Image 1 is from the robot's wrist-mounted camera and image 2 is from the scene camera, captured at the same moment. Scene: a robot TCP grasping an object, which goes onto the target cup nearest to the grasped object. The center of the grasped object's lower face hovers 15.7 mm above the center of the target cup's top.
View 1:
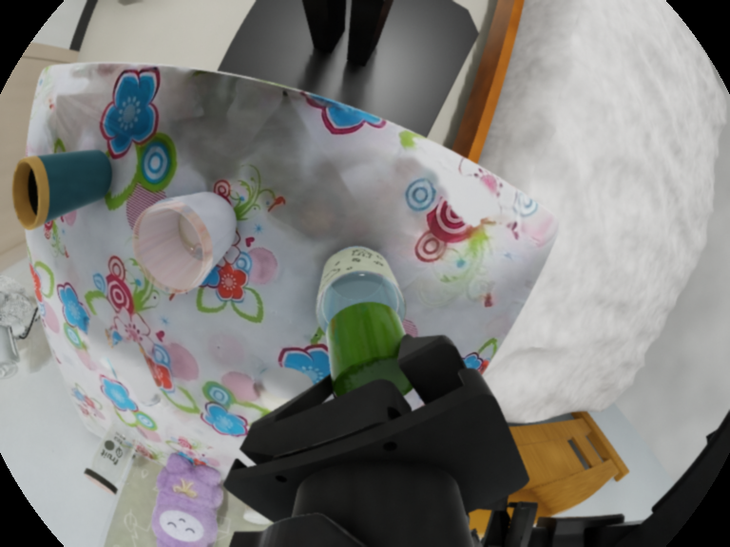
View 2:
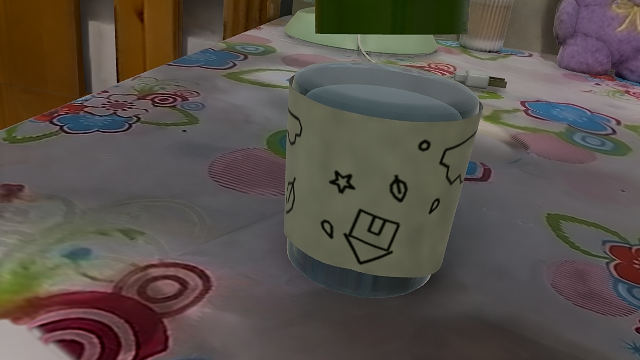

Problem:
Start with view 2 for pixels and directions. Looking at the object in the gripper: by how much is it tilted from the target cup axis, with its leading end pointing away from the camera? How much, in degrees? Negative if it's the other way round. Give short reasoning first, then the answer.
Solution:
If it were straight, the object would be seen about 81° from end-on
It's seen about 89° from end-on
Its tail end leans 89 - 81 = 8° away from the camera, so its leading end points towards the camera
Final answer: -8

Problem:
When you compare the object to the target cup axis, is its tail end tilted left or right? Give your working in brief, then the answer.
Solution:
Leading end at x=390, y=33
10 mm back along its center line: x=391, y=3
If it were straight, that would be at x=395, y=3
The difference has a component of 3.7 px left
At about 2.97 px/mm, that's 3.7 / 2.97 = 1.2 mm
Its tail end leans asin(1.2 / 10) = 7° that way, so its leading end points right
Final answer: left

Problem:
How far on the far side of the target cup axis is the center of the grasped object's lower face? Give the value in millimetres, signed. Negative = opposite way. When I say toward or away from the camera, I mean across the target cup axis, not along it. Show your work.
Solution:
View 2: leading end at x=390, y=33, target cup at x=386, y=81
View 1: leading end at x=364, y=331, target cup at x=361, y=314
Let g be the gap along the axis, d the offset away from view 2's camera, and s the offset to the right in view 2
s ≈ -1.3 mm
In view 2 it looks 16.1 mm out along the axis: 0.97 g + 0.23 d = 16.1
In view 1 it looks 11.6 mm out along the axis: 0.54 g + 0.8 d - 0.26 s = 11.6
Solving: g = 15.8 mm, d = 3.4 mm
Final answer: 3.4
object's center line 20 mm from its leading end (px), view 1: x=369, y=353
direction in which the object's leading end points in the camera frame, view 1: [-0.17, -0.54, 0.82]
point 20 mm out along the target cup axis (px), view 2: x=396, y=22
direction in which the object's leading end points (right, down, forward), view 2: [0.00, 0.97, 0.26]
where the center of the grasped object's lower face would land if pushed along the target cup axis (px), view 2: x=383, y=78
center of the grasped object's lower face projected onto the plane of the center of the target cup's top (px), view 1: x=362, y=319
